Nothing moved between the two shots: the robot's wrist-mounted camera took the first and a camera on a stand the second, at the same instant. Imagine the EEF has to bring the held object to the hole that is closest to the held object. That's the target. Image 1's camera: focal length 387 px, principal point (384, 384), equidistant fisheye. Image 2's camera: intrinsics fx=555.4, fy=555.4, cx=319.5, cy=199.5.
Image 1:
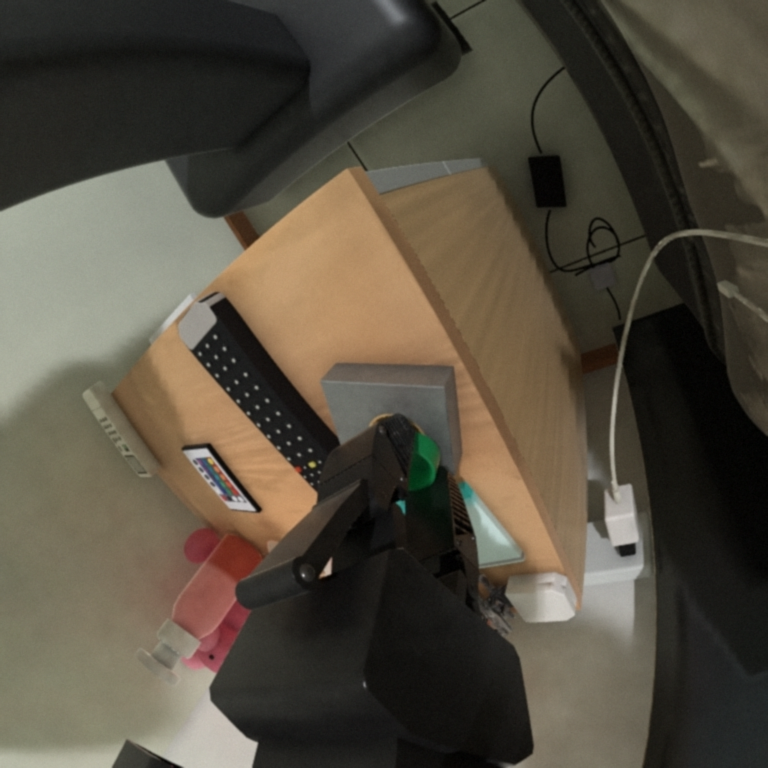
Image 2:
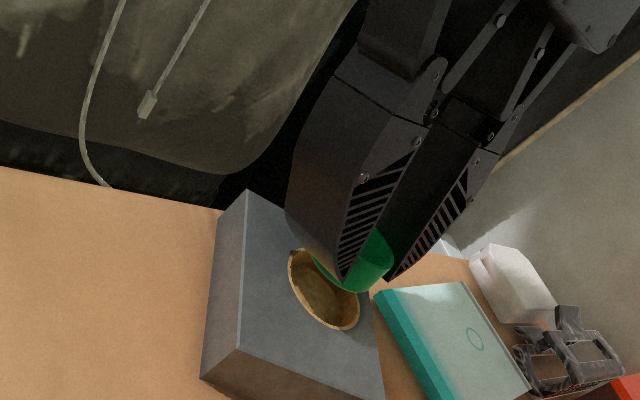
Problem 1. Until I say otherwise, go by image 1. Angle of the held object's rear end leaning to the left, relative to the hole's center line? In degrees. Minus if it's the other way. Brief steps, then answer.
Leading end at (413, 451)
10 mm back along its center line: (408, 463)
If it were straight, that would be at (407, 464)
The difference has a component of 1.3 px to the right
At about 1.9 px/mm, that's 1.3 / 1.9 = 0.7 mm
Its rear end leans asin(0.7 / 10) = 4° that way, so its leading end points to the left
So: -4
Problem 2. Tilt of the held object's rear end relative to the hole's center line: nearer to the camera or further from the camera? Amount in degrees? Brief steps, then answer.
If it were straight, the held object would be seen about 47° from end-on
It's seen about 43° from end-on
Its rear end leans 47 - 43 = 4° nearer to the camera, so its leading end points further from the camera
So: Nearer, 4°
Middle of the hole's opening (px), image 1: (397, 439)
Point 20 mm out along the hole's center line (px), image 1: (384, 463)
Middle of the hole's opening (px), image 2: (325, 287)
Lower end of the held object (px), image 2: (337, 263)
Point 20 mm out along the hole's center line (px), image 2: (361, 257)
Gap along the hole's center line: 4.7 mm
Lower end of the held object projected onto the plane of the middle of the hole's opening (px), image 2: (329, 269)
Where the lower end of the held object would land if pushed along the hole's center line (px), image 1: (415, 445)
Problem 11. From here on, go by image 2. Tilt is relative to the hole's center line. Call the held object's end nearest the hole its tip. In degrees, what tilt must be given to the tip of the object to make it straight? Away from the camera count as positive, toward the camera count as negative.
+3°
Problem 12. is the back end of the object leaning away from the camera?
yes
